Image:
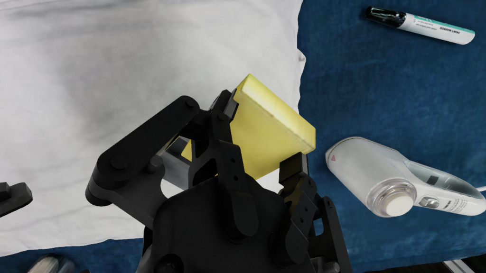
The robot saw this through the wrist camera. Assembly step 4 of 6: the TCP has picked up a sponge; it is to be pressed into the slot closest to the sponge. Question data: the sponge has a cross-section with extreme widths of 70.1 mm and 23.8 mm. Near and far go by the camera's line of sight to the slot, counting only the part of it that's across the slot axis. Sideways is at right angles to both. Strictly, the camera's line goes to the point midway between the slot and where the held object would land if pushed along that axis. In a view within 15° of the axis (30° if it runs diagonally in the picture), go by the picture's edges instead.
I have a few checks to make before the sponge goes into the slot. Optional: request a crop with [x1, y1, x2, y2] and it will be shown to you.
[140, 40, 370, 270]
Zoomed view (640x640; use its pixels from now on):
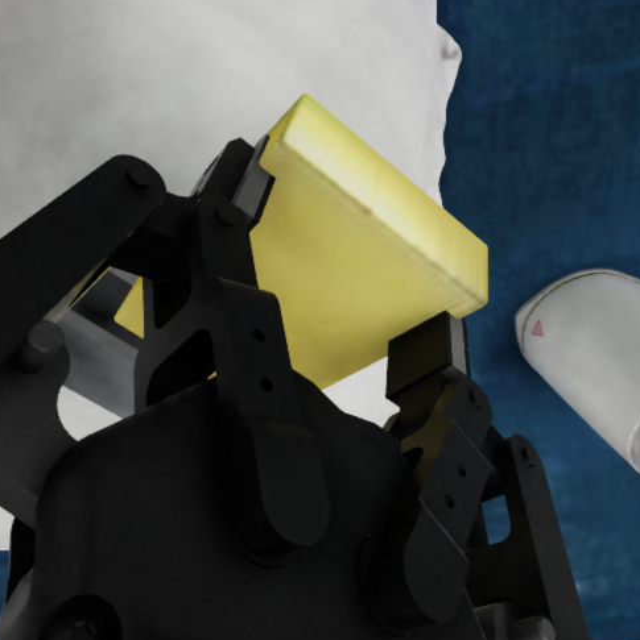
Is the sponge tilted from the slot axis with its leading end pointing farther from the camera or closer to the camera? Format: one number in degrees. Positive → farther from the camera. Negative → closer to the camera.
-1.0
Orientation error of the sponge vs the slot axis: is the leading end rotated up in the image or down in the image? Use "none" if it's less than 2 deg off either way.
none
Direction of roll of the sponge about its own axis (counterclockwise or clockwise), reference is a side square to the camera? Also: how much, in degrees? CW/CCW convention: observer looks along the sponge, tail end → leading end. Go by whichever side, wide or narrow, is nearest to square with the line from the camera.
24.1 deg counterclockwise
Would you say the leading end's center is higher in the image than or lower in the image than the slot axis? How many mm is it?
21.9 mm lower
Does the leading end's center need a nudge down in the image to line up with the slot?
no
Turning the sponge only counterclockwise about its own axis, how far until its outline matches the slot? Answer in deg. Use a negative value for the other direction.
1.3
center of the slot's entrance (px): (146, 324)
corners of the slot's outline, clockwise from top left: (87, 256), (222, 343), (204, 389), (56, 301)
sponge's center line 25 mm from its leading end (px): (239, 320)
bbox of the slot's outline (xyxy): [56, 256, 222, 389]
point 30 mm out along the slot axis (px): (178, 295)
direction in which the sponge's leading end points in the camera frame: [-0.58, 0.47, 0.66]
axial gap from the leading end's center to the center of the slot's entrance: 33.9 mm
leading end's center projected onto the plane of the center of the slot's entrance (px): (165, 374)
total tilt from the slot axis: 1.8 deg
